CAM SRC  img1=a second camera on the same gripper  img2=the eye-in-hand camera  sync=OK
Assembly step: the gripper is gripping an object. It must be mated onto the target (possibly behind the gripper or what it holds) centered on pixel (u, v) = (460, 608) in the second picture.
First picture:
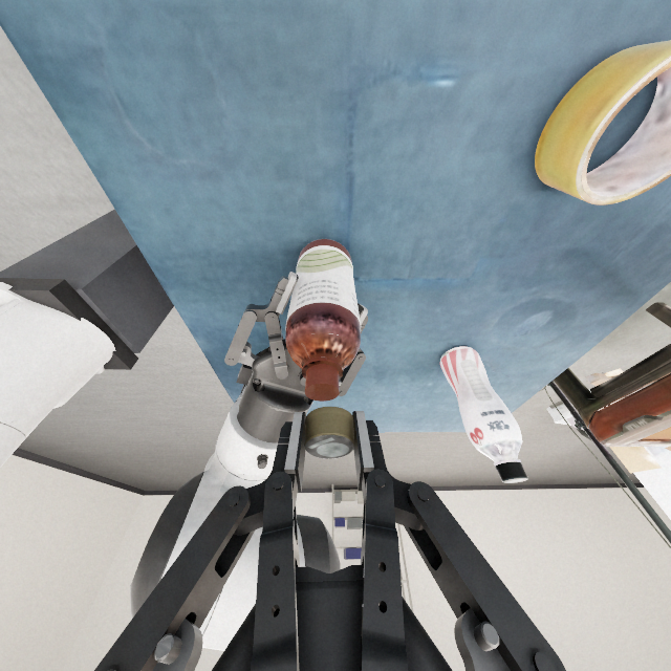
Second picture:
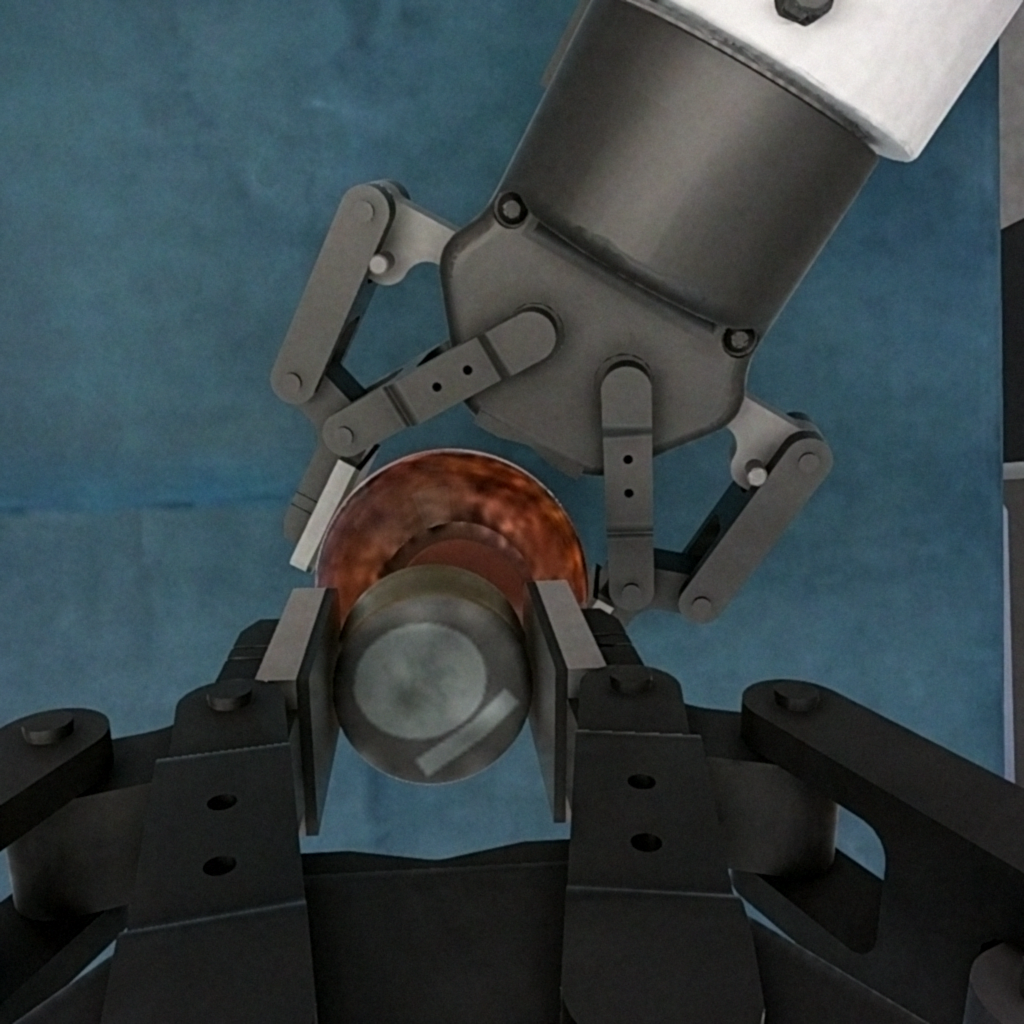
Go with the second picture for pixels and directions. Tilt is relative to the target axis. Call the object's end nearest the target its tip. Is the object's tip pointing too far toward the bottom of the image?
No

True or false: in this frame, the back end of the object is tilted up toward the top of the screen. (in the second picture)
False

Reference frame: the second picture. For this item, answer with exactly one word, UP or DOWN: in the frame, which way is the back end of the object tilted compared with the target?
DOWN

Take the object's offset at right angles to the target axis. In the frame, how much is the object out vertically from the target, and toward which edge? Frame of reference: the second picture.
5.6 mm, toward the bottom edge

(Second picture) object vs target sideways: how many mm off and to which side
5.4 mm, left

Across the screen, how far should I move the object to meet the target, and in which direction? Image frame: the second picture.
5.4 mm to the right

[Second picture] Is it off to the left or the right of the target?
left
